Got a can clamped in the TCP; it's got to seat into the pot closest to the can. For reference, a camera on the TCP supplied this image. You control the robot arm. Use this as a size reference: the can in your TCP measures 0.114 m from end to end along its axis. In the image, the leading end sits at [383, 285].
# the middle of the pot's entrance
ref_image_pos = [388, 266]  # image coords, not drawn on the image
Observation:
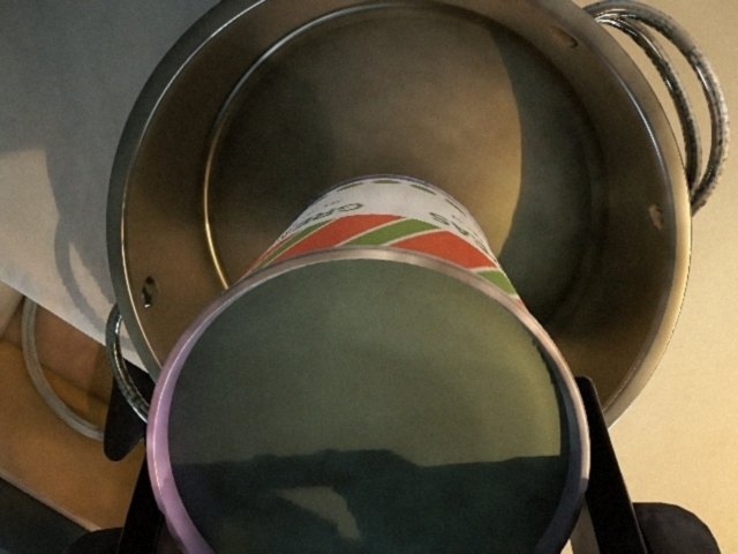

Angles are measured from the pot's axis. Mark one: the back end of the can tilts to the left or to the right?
right
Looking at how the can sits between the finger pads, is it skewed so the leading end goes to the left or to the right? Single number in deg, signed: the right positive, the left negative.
0
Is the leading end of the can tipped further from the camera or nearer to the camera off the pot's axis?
further
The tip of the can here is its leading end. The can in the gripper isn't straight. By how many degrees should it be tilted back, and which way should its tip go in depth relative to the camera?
3°, tip toward the camera
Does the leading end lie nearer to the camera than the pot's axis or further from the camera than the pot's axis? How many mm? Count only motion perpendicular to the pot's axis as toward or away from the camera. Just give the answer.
nearer, 0.5 mm
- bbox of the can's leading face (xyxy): [275, 174, 495, 387]
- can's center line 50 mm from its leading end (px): [378, 336]
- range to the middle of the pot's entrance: 24.1 cm
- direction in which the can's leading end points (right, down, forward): [0.05, -0.25, 0.97]
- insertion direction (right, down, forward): [0.09, -0.30, 0.95]
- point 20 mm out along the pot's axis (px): [384, 283]
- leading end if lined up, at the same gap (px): [384, 287]
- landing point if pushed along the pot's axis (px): [388, 265]
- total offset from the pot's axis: 0.6 mm
